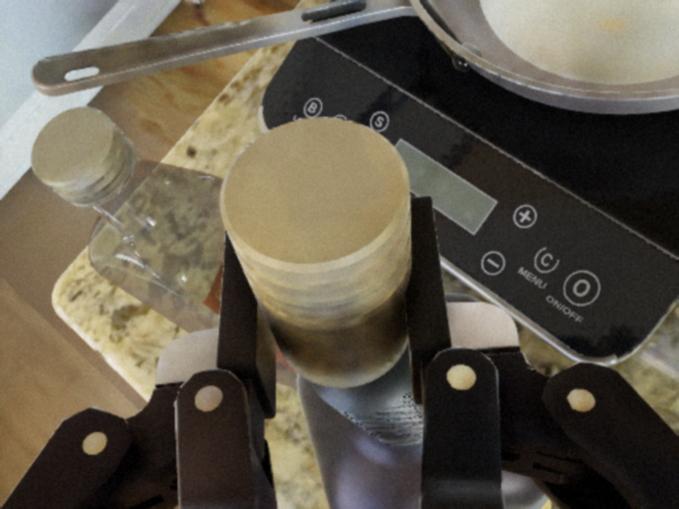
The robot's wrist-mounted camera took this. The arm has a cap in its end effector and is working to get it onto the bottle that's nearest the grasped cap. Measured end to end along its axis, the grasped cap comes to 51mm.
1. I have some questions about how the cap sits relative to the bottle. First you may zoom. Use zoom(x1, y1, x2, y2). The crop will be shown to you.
zoom(140, 120, 470, 450)
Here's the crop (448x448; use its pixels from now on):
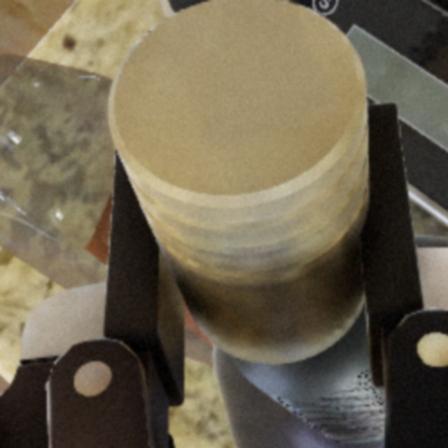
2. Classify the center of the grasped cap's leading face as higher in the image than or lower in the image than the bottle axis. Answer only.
higher
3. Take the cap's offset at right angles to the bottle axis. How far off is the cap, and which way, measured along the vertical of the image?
2 mm toward the top
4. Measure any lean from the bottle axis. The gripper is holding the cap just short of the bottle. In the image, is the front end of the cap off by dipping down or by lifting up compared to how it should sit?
down
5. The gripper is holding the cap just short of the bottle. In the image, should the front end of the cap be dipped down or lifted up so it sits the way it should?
up
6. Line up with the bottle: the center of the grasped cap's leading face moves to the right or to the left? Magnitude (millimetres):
0 mm
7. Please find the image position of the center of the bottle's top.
(301, 316)
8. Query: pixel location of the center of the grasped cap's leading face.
(276, 276)
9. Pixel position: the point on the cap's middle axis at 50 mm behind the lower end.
(235, 94)
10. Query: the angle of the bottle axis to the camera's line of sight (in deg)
19.8°
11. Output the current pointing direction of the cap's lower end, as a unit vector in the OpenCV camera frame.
[0.10, 0.52, 0.85]
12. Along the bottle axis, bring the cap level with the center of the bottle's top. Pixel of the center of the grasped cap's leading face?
(299, 304)
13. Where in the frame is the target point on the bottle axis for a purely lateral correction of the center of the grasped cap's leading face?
(278, 289)
